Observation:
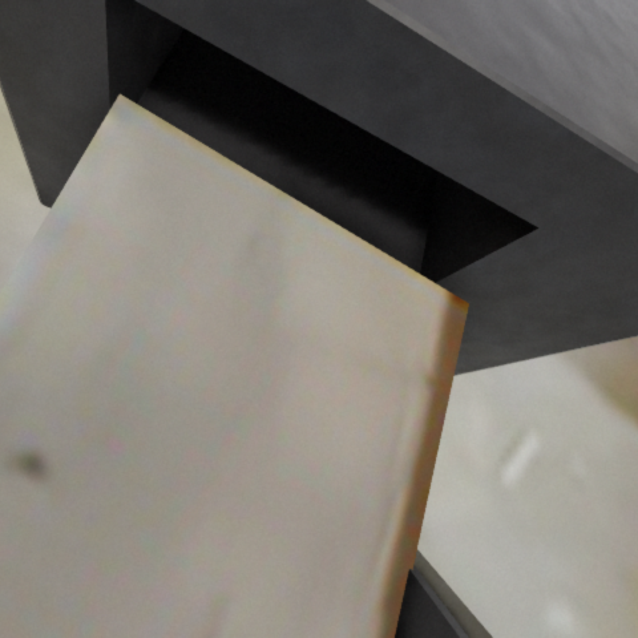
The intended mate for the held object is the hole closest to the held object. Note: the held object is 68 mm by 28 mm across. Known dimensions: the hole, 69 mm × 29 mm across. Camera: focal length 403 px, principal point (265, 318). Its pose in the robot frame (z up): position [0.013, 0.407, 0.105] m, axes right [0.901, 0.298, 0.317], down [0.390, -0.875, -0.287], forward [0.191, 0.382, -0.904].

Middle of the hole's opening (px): (305, 182)
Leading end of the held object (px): (284, 242)
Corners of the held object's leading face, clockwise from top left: (119, 93), (469, 303), (375, 324), (112, 185)
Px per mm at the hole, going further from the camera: 4.1
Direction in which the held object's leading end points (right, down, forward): [0.33, -0.90, 0.29]
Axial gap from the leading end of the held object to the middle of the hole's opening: 0.47 cm
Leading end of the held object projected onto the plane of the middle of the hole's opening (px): (291, 223)
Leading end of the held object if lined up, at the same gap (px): (297, 203)
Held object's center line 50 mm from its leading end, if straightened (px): (189, 514)
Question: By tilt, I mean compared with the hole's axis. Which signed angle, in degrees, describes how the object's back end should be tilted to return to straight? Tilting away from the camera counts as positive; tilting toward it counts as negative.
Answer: -5.6°
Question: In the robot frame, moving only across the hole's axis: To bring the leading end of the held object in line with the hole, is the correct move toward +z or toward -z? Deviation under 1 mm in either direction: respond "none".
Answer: +z
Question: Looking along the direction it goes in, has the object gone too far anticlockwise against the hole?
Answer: No
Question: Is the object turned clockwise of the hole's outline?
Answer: Yes.
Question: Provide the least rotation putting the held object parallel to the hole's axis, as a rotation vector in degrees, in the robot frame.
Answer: [-6, 0, 0]
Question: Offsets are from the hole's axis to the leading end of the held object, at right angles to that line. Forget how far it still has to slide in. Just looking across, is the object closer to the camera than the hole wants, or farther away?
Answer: farther away
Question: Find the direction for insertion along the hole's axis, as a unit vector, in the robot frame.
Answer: [0.00, 1.00, 0.00]
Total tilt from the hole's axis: 5.8°
